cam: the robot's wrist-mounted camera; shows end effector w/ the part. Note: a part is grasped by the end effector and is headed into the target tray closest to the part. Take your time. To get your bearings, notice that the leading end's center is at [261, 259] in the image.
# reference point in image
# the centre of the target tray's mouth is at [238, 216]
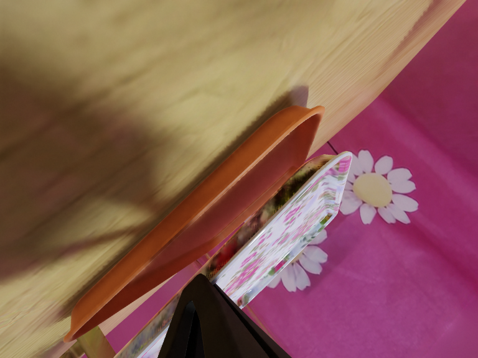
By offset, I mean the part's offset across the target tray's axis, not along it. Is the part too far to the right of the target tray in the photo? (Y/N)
N
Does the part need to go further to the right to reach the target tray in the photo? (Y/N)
Y
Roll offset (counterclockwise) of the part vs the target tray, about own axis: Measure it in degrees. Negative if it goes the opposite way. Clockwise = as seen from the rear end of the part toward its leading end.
-2
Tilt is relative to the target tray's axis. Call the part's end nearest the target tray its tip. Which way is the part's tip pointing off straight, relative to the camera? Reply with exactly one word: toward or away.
away
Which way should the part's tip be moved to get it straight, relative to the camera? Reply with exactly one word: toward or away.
toward
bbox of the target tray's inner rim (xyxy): [50, 96, 328, 355]
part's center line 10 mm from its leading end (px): [267, 266]
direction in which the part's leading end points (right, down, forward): [-0.62, -0.63, 0.46]
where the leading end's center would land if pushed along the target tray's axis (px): [231, 222]
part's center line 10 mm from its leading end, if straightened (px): [267, 266]
